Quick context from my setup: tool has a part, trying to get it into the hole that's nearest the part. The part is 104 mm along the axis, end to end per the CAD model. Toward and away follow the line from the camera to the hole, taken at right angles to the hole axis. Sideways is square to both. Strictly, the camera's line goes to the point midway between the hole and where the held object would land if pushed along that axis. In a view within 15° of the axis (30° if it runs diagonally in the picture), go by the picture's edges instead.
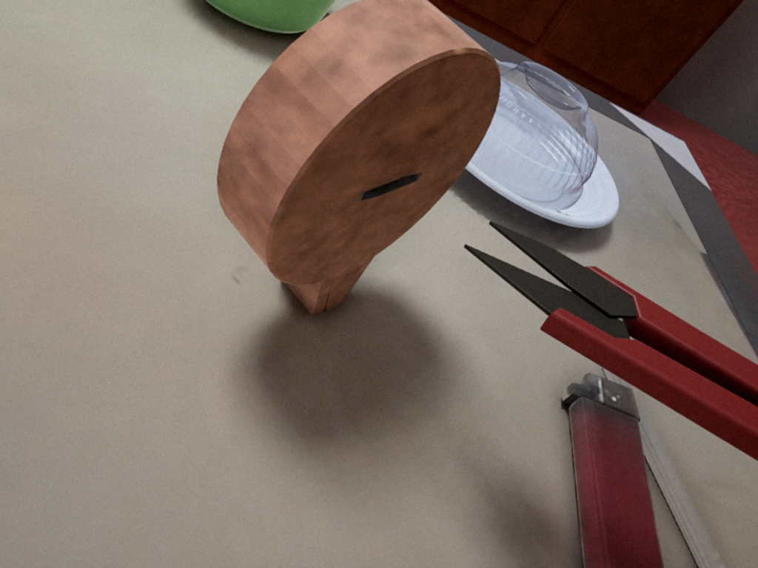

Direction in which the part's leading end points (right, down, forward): [-0.79, -0.54, 0.30]
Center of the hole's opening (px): (392, 186)
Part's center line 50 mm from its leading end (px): (700, 368)
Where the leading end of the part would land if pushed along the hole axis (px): (411, 166)
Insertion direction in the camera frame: [-0.64, -0.73, 0.26]
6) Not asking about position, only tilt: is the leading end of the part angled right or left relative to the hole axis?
Left
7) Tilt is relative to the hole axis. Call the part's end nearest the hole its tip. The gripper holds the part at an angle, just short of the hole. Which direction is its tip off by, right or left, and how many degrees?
Left, 14 degrees
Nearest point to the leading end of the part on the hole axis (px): (456, 253)
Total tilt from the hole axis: 14°
